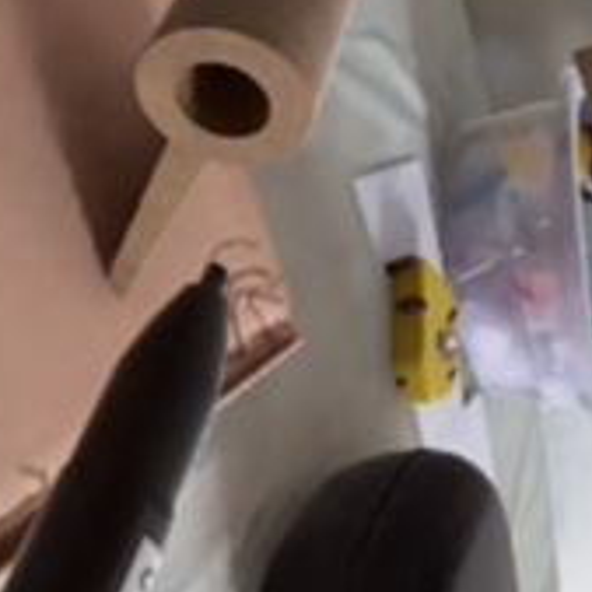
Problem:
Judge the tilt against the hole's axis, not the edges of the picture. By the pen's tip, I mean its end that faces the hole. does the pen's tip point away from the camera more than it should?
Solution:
yes
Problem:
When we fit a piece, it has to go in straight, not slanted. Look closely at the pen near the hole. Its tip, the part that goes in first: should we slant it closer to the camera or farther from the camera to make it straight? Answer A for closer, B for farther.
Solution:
A
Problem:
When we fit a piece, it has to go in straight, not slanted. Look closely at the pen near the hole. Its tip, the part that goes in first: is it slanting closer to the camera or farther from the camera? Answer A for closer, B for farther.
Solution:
B
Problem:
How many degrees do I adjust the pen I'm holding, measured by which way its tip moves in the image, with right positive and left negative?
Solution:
-2°
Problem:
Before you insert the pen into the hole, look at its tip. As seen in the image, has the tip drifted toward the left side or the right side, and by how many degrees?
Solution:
The right side, 2 degrees
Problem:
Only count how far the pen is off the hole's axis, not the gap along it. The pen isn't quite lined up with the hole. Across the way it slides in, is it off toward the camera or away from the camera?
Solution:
away
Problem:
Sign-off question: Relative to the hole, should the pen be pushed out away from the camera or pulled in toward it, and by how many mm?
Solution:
In toward the camera, 7.1 mm
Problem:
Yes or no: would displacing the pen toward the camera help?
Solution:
Yes
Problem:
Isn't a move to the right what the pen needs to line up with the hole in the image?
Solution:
No
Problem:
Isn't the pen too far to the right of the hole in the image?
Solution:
Yes
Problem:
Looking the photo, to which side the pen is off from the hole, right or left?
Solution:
Right
